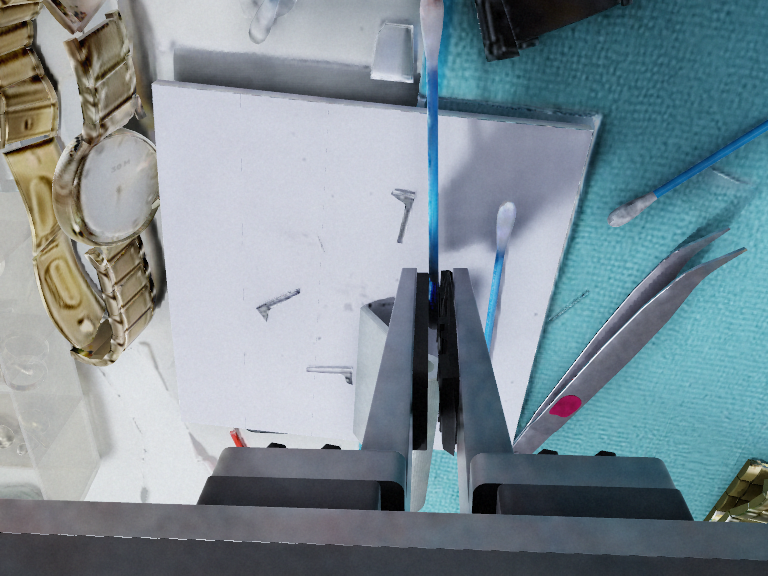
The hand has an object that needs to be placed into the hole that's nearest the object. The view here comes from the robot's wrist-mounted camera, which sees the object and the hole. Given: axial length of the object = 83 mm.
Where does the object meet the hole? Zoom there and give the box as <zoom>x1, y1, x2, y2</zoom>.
<zoom>340, 220, 520, 400</zoom>
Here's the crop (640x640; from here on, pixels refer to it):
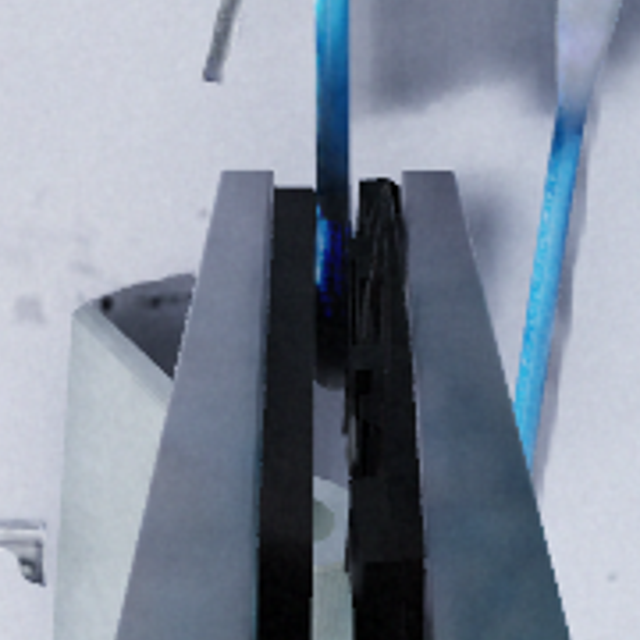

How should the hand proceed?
Tilt the object's tail end 6° right and 2° closer to the camera, pivoting on its leading end. Move the object 1.8 mm left and 1.7 mm closer to the camera. Then guide it straight in.

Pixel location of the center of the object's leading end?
(335, 386)

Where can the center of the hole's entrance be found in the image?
(294, 518)

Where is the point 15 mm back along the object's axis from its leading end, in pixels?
(335, 207)

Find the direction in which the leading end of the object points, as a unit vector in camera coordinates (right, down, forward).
[0.04, 0.88, 0.47]

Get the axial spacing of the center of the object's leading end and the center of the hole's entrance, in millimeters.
11.4

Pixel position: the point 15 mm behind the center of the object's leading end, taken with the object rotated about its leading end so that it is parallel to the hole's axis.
(358, 213)

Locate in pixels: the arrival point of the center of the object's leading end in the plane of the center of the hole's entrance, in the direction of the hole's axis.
(319, 508)

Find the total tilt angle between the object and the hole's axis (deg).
7
